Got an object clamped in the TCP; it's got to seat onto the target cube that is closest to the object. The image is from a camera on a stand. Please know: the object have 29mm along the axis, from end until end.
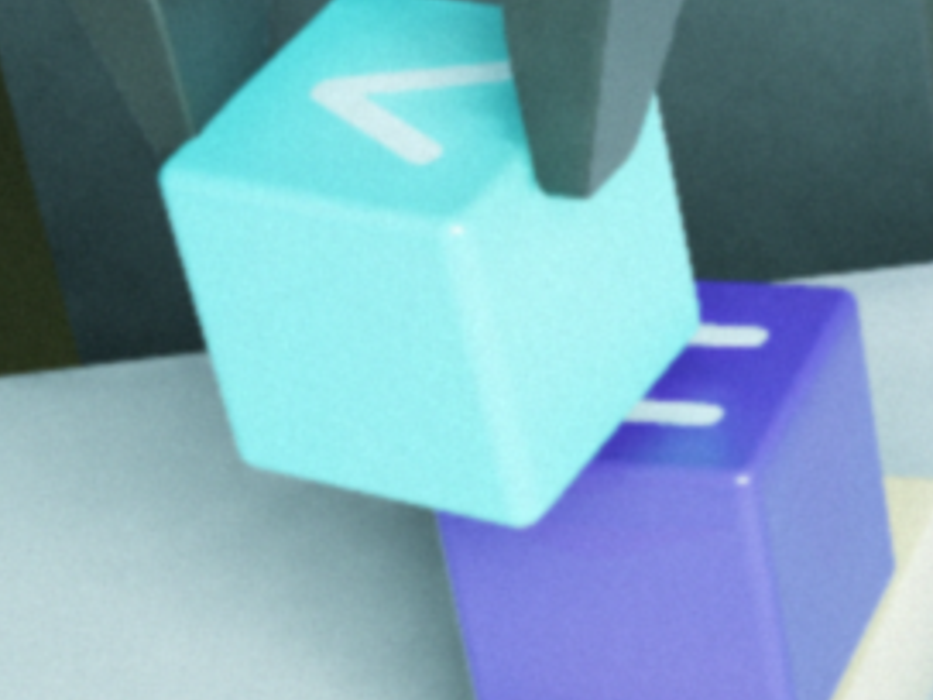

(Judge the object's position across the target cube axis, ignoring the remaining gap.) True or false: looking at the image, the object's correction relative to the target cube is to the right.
True
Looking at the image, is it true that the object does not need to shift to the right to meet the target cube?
No
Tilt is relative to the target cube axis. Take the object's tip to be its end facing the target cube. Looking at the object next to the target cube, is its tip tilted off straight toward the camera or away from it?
Its tip is tilted off away from the camera.
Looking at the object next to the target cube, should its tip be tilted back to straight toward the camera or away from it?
Its tip should be tilted back toward the camera.
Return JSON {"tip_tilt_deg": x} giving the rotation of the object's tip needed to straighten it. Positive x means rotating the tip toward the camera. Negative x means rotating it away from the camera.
{"tip_tilt_deg": 4.1}
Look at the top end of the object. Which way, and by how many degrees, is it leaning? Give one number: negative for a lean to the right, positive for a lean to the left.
+1.6°
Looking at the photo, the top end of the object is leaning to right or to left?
left
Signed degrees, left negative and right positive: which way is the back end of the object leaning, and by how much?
-1.6°
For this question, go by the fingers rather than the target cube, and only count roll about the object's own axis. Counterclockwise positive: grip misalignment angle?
-7.9°
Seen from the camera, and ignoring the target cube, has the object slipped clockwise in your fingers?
Yes
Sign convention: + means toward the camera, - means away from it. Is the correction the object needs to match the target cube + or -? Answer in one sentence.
The correction is -.
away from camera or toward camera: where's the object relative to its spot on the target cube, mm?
toward camera, 2.8 mm
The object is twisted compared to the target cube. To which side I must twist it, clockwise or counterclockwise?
Counterclockwise
